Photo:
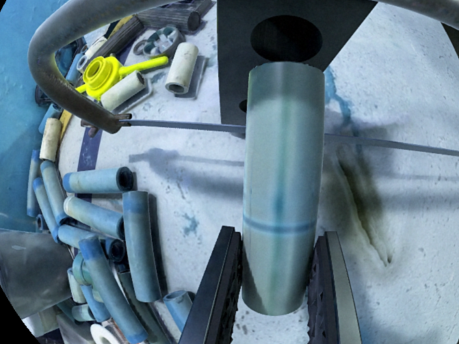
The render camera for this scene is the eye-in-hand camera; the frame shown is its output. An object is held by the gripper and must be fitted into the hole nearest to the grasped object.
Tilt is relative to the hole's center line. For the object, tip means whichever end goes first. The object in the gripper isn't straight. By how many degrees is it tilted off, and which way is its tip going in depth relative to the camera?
15°, tip toward the camera
